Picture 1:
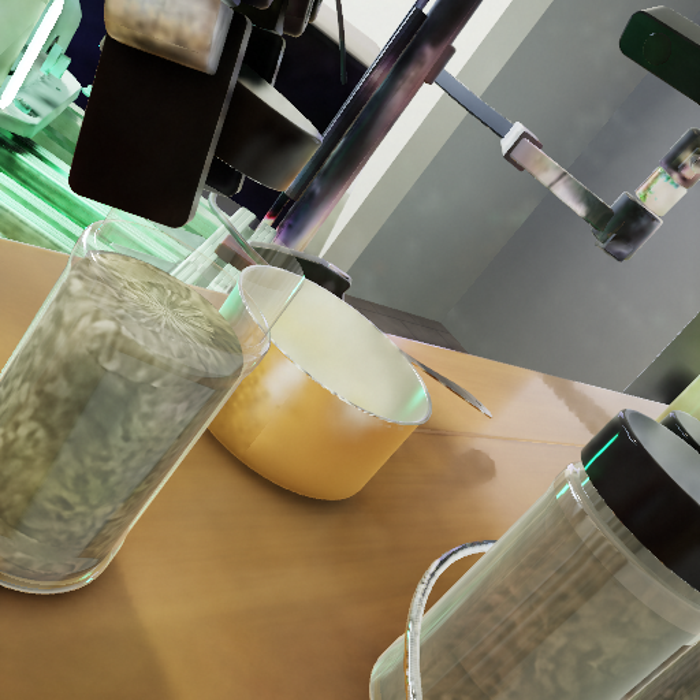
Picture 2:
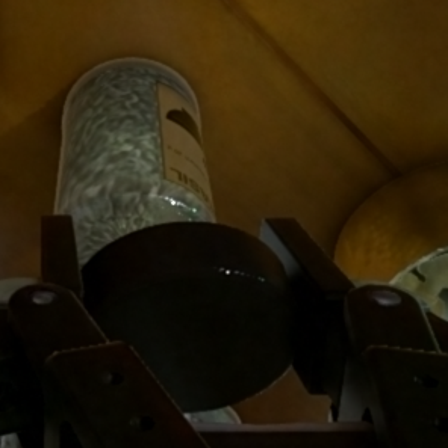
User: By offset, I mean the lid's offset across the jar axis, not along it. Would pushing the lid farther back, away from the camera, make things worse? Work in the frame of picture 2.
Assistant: No
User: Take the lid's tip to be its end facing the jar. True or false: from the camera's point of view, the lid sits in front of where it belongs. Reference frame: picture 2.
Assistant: True
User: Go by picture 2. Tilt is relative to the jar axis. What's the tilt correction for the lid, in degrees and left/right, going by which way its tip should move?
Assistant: 4.3° right
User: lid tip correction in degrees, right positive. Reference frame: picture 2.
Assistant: 4.3
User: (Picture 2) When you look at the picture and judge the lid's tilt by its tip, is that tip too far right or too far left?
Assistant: The tip is too far left.
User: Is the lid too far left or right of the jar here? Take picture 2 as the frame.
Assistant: right
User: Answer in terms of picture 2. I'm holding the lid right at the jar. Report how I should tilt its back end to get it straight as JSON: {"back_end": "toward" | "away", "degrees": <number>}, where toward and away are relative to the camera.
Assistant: {"back_end": "toward", "degrees": 3.7}
